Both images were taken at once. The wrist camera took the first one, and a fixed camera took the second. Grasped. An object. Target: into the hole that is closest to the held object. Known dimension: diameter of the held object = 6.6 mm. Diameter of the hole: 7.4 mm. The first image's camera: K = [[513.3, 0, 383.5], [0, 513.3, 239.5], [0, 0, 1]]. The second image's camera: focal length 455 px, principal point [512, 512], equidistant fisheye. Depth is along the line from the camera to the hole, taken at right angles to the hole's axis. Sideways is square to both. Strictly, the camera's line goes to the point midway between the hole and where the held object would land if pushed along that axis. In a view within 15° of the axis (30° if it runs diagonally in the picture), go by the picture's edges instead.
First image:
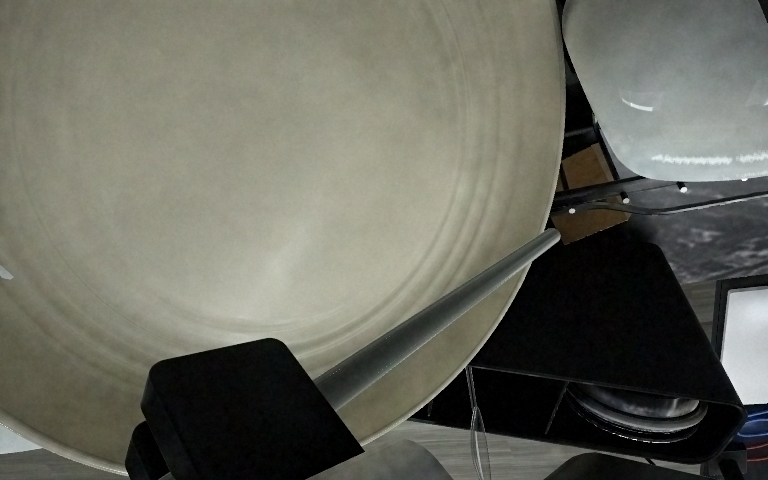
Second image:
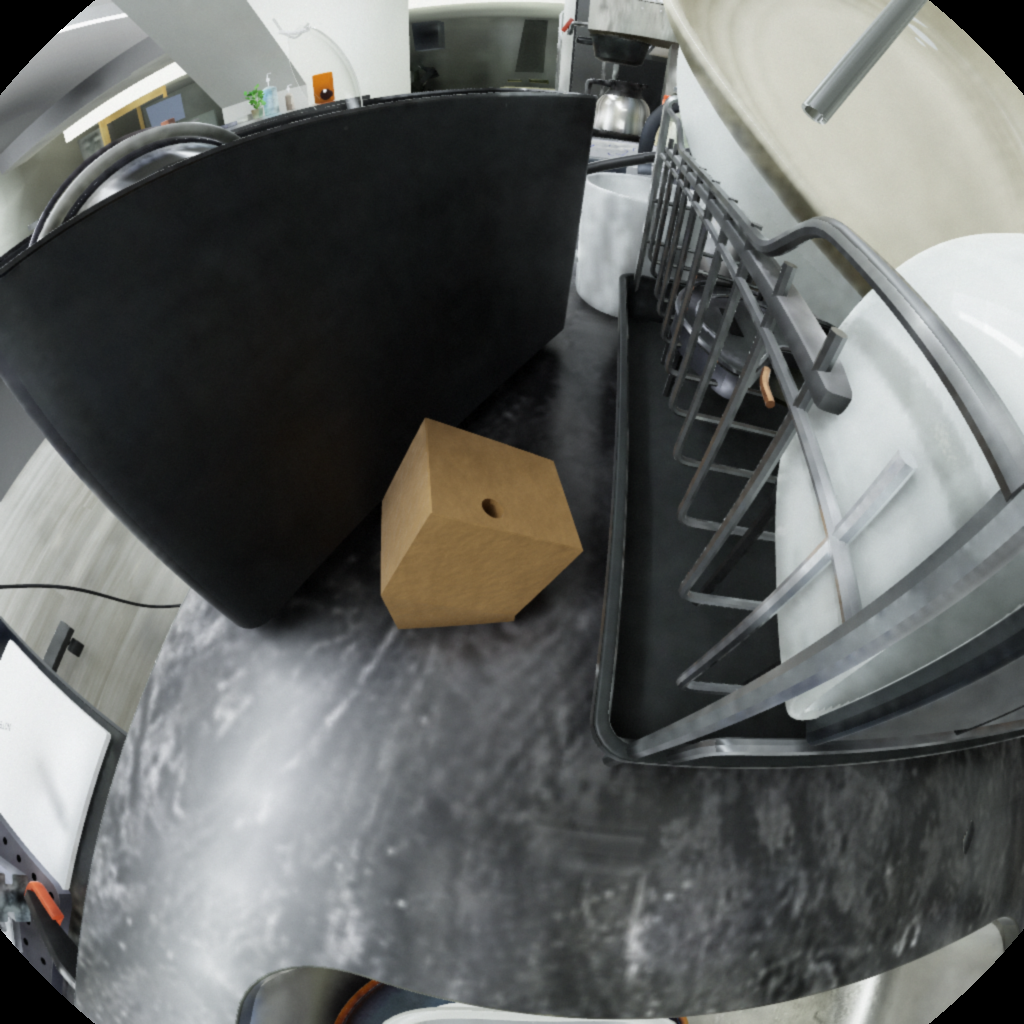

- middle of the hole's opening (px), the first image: [601, 196]
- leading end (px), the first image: [552, 235]
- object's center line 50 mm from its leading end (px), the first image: [512, 263]
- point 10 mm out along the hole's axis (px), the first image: [599, 198]
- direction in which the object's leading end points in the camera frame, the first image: [0.53, -0.19, 0.83]
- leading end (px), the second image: [814, 113]
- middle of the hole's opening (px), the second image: [493, 508]
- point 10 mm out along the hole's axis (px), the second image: [510, 485]
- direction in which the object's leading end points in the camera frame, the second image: [-0.53, 0.64, 0.56]
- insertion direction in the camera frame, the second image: [-0.50, 0.63, 0.59]
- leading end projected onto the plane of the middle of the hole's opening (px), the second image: [500, 509]
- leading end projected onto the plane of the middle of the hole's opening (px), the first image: [599, 193]

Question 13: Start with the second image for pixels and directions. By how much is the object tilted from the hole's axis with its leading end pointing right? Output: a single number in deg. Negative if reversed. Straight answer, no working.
-1

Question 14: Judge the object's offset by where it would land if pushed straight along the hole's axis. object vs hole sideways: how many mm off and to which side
2.0 mm, right

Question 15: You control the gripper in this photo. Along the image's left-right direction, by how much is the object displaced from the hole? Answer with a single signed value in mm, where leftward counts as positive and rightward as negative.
-2.0 mm

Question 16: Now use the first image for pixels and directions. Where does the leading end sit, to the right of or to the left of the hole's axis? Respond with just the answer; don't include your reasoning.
left

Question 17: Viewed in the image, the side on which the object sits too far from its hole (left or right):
Left

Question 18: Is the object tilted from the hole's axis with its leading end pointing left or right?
right

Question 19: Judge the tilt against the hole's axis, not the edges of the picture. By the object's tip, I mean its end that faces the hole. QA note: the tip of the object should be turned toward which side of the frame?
Left
